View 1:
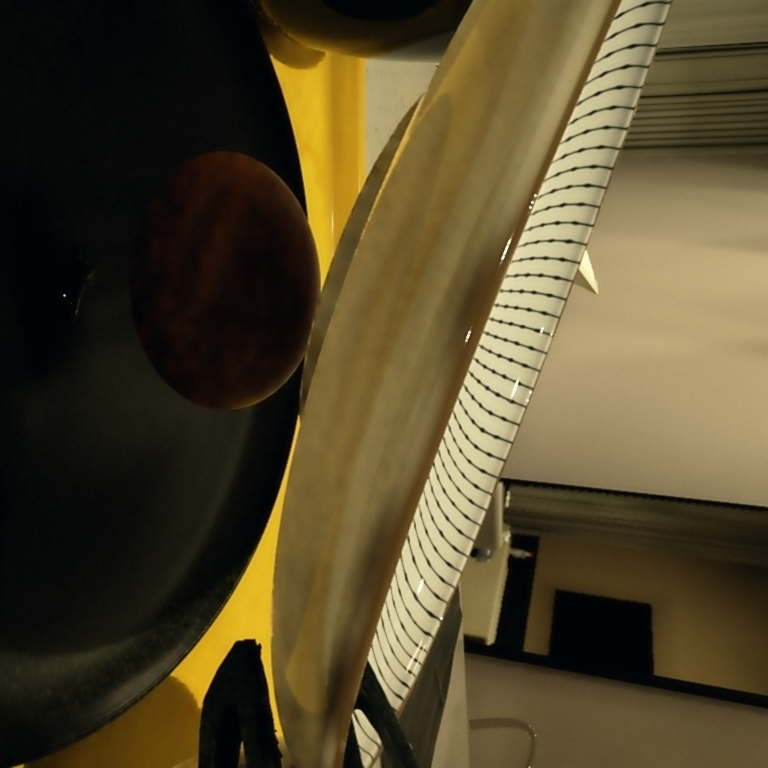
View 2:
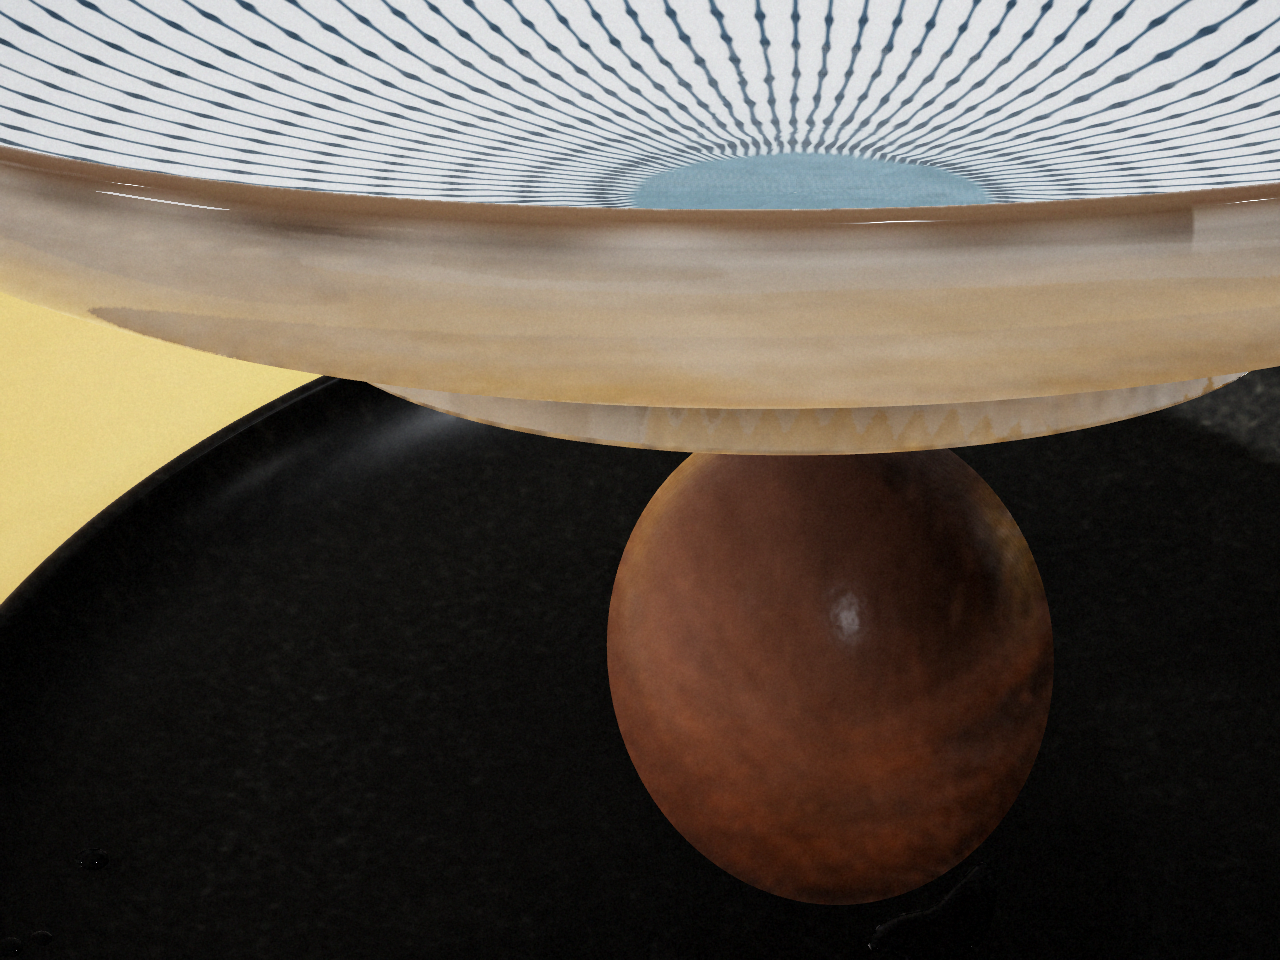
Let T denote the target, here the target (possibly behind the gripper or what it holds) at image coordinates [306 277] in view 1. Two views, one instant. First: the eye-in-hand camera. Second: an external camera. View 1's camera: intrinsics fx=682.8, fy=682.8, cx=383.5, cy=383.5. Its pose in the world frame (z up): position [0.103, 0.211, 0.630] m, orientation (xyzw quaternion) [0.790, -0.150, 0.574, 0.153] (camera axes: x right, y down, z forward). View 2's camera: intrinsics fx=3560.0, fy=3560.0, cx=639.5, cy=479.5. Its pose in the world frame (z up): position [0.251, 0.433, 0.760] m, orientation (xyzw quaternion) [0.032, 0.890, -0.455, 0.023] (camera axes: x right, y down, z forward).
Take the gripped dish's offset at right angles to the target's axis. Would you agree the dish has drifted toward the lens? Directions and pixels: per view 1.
No
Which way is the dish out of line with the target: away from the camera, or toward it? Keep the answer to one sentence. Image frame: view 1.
It is out of line away from the camera.
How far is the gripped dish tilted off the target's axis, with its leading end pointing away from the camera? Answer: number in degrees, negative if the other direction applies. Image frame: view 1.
0
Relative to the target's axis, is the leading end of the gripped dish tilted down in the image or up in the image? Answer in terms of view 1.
Up
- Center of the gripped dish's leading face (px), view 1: x=397, y=285
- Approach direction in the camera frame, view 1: [-0.95, -0.07, 0.29]
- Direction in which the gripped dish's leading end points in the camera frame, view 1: [-0.91, -0.35, 0.24]
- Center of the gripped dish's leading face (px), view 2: x=794, y=301
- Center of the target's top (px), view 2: x=820, y=498
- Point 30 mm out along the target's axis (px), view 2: x=806, y=218
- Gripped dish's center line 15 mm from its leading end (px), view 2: x=797, y=136
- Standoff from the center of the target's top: 20.6 mm
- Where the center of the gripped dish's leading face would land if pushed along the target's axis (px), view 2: x=804, y=489
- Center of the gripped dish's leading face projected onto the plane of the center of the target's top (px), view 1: x=309, y=282
